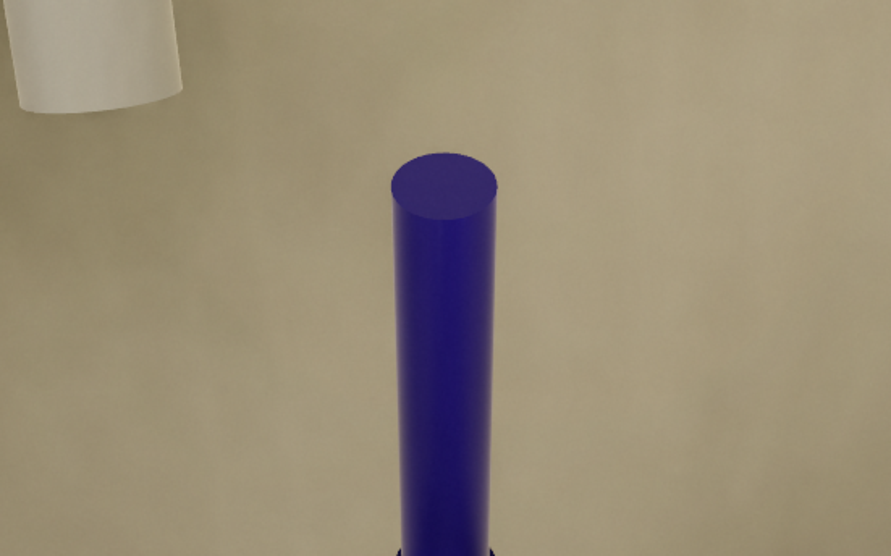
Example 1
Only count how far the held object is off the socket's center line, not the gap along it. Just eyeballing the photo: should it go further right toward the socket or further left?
It should go further left.
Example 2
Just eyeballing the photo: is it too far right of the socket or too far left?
It's too far right.
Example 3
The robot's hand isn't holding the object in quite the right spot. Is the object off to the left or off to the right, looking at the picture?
It's off to the right.
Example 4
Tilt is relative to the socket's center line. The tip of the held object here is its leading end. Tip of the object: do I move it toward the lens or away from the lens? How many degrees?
Away from the lens, 24°
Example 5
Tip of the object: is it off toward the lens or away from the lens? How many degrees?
Toward the lens, 24°
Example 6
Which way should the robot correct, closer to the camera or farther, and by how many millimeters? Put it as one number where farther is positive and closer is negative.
-0.7 mm
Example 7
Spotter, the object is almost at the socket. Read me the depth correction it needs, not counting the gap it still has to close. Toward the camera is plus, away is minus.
+0.7 mm
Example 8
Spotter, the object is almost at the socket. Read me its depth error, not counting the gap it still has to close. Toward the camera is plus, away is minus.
-0.7 mm
